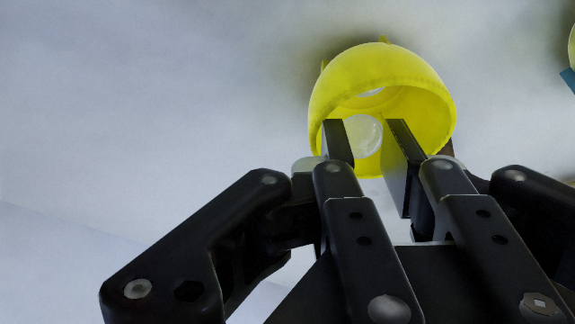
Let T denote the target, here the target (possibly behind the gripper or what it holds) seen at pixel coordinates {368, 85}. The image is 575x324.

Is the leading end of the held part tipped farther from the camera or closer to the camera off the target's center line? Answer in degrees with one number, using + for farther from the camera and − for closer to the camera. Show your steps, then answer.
If it were straight, the held part would be seen about 50° from end-on
It's seen about 38° from end-on
Its back end leans 50 - 38 = 12° closer to the camera, so its leading end points farther from the camera
Answer: 12

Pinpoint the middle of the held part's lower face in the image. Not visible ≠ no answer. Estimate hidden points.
(358,133)

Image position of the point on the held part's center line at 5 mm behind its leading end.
(359,140)

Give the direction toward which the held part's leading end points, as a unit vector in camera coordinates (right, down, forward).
[-0.02, -0.65, 0.76]

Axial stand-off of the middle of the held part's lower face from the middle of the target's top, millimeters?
24.0 mm

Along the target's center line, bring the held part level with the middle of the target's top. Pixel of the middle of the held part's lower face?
(347,90)
